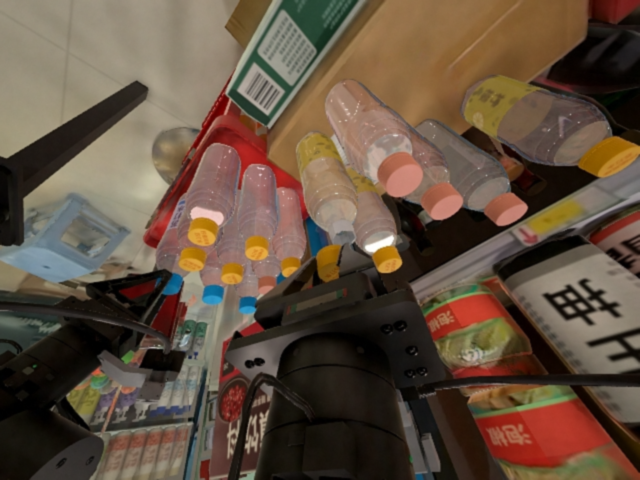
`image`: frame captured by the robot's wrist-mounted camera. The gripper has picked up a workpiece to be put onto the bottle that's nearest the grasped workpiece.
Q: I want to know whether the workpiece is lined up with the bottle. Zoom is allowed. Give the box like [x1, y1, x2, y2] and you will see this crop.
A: [290, 180, 390, 280]
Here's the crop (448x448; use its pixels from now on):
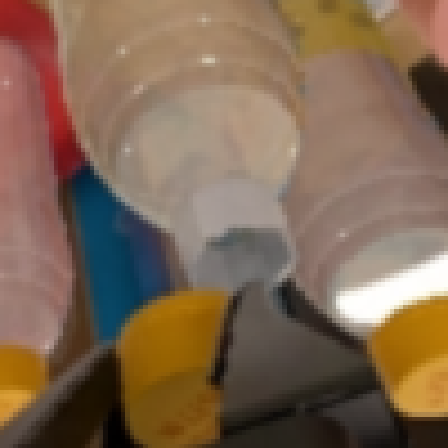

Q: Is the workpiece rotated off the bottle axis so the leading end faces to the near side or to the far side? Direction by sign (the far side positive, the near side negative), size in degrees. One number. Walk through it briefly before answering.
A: Leading end at (195, 343)
10 mm back along its center line: (200, 382)
If it were straight, that would be at (205, 383)
The difference has a component of 2.1 px to the near side
At about 2.91 px/mm, that's 2.1 / 2.91 = 0.7 mm
Its back end leans asin(0.7 / 10) = 4° that way, so its leading end points to the far side
So: 4

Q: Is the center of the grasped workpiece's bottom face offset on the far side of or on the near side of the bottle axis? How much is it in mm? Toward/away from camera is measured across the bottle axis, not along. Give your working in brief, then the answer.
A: Leading end at (195, 343), bottle at (241, 264)
Gap along the axis ≈ 20.0 mm
Pushed straight on, it lands at (176, 271)
Its miss has a component of 11.5 px to the near side
Scale that way ≈ 3.0 px/mm
Offset = 11.5 / 3.0 = 3.8 mm
So: 3.8 mm to the near side

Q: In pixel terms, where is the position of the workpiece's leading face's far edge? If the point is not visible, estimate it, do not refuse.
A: (209, 389)

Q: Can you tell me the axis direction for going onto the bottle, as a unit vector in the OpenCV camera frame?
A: [-0.16, -0.73, 0.66]

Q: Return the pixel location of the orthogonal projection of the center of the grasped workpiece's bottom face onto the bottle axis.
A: (264, 335)
